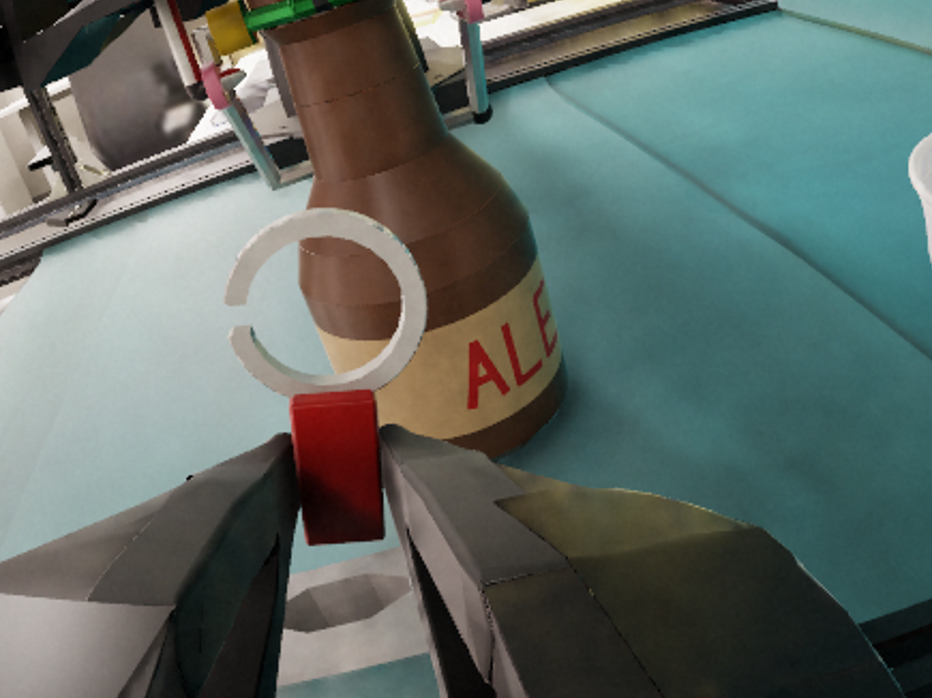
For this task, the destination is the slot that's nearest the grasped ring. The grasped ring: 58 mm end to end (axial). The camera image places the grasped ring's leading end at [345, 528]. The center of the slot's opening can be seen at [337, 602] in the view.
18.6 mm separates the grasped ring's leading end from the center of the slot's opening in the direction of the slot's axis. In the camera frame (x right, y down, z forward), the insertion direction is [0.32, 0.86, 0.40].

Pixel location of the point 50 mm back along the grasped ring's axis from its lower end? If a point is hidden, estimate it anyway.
[320, 260]
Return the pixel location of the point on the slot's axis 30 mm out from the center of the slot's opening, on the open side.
[280, 493]
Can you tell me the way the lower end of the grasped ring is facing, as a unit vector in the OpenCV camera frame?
[0.07, 0.95, 0.31]
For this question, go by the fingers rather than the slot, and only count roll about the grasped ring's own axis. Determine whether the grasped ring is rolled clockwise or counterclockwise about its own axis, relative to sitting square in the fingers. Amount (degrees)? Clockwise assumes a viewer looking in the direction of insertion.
0°
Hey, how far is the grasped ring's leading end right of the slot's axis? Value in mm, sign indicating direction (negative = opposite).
7.5
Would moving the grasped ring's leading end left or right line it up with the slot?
left
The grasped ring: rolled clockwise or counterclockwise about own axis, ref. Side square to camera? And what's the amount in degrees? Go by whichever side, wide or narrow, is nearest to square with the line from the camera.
clockwise, 1°
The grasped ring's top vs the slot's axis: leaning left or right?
right
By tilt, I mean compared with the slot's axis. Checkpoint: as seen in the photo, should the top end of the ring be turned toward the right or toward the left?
left
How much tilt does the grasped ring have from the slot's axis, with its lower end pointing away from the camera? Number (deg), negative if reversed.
-2
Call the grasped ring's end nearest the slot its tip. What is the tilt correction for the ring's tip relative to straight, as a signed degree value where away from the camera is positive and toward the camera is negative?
+2°
